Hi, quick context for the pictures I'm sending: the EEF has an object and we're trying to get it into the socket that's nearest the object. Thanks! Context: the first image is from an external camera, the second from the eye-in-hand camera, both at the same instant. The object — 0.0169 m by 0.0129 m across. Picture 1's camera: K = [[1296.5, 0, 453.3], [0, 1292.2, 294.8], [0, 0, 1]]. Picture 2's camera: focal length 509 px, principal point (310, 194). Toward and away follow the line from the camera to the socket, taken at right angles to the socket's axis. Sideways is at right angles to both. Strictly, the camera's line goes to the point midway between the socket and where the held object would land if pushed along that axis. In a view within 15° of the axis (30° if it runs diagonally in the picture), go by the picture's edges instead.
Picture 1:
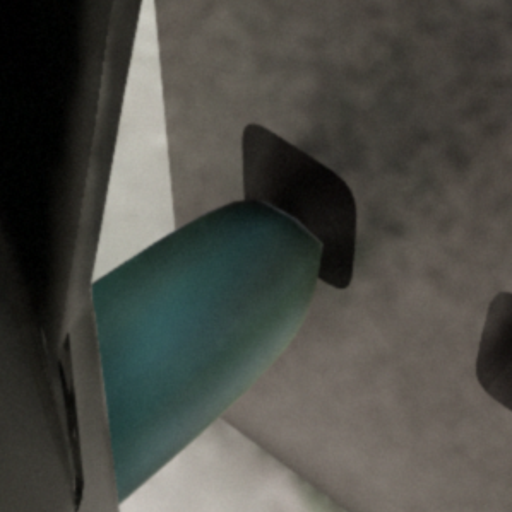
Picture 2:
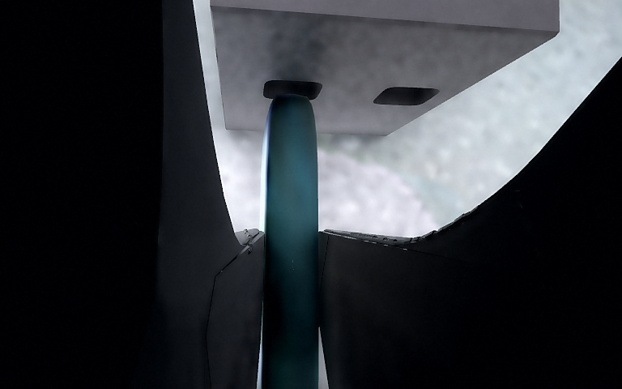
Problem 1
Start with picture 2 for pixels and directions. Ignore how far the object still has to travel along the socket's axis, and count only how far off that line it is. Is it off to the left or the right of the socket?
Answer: left

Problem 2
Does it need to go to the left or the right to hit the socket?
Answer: right

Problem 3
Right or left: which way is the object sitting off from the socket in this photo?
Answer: left

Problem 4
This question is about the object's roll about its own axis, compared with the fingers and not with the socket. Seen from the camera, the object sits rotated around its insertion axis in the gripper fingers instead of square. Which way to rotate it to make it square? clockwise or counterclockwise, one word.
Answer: counterclockwise

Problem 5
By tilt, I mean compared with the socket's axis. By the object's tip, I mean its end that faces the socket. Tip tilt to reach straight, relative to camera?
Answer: 10° toward the camera.

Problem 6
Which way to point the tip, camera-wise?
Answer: Toward the camera.

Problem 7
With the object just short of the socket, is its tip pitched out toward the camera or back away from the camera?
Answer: Back away from the camera

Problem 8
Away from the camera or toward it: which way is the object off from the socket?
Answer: away

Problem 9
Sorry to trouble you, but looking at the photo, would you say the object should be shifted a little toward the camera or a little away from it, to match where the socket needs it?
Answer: toward

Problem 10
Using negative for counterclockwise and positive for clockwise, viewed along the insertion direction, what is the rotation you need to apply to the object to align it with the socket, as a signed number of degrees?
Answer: -4°

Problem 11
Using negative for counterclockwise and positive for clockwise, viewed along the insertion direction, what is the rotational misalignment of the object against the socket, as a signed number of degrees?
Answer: +4°

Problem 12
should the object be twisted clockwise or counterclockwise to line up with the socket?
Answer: counterclockwise
